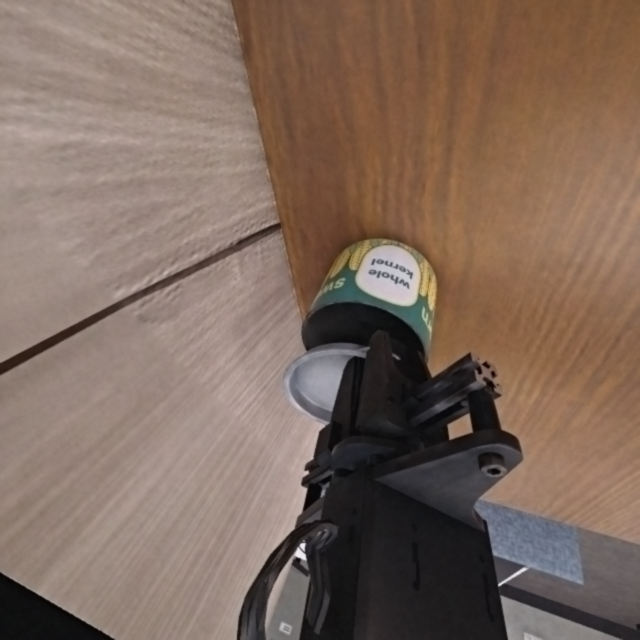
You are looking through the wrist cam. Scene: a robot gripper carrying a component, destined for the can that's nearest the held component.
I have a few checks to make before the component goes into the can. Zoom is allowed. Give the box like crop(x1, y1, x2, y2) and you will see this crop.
crop(200, 200, 460, 460)
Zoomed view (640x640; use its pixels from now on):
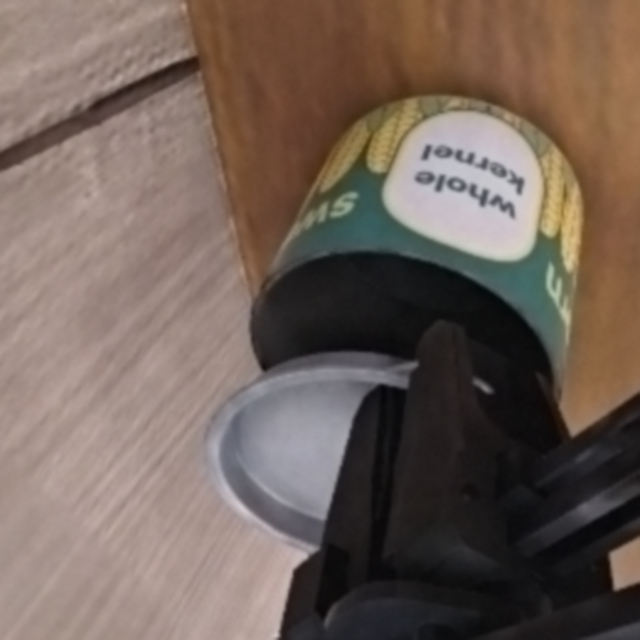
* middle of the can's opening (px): x=396, y=367
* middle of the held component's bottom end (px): x=363, y=447
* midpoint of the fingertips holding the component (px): x=447, y=384
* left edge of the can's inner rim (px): x=255, y=321
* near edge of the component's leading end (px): x=391, y=354
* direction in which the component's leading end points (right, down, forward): [0.16, -0.66, 0.74]
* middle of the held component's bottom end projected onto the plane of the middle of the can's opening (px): x=374, y=414

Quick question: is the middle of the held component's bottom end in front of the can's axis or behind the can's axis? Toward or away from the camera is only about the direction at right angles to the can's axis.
behind

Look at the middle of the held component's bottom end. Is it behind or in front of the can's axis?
behind

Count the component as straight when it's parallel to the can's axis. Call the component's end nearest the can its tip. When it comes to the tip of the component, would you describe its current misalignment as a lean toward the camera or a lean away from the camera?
Away

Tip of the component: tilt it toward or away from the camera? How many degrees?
Toward, 5°
